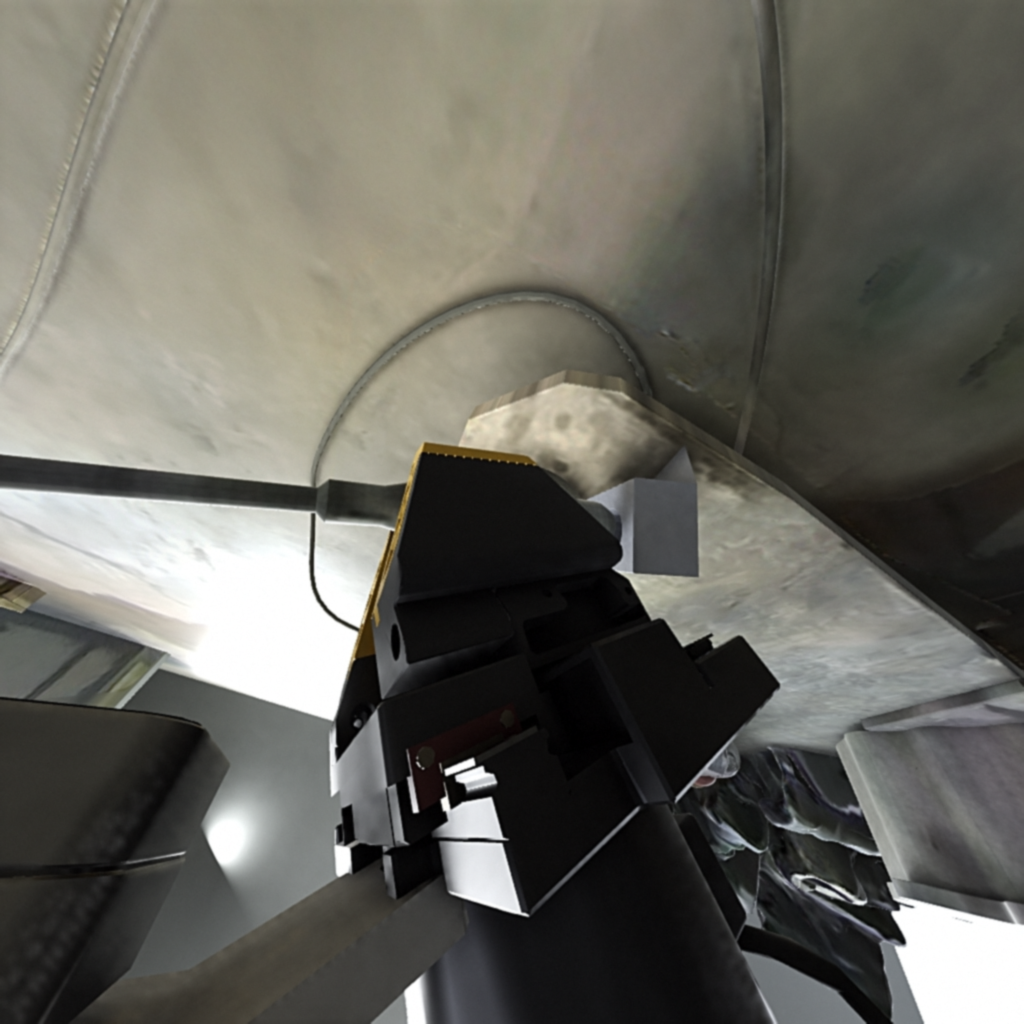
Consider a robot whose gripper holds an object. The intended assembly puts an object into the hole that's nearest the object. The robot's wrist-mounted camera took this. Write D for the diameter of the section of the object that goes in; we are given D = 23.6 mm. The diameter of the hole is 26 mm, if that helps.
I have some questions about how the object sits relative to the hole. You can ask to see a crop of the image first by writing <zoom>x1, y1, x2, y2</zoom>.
<zoom>570, 460, 700, 590</zoom>
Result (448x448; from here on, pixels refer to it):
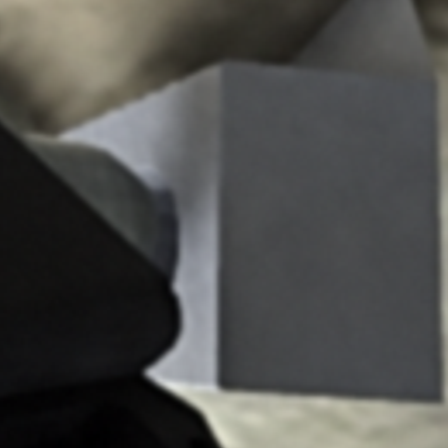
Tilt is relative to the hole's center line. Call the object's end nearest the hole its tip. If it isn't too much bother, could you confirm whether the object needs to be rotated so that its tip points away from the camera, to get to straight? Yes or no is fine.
No
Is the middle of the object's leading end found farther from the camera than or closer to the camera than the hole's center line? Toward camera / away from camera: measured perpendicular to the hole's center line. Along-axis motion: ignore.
Closer
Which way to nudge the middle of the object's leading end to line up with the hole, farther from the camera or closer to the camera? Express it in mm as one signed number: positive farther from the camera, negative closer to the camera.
5
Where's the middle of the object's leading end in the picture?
[111, 226]
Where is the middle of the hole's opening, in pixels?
[138, 248]
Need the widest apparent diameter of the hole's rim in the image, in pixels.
169 px
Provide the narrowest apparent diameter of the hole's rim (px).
75 px
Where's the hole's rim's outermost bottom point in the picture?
[132, 333]
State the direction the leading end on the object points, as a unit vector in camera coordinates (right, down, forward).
[0.84, 0.08, 0.53]
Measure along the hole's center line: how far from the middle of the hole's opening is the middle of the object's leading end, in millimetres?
7 mm
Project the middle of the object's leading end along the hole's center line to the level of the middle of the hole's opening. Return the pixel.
[154, 229]
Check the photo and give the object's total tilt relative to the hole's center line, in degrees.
24 deg
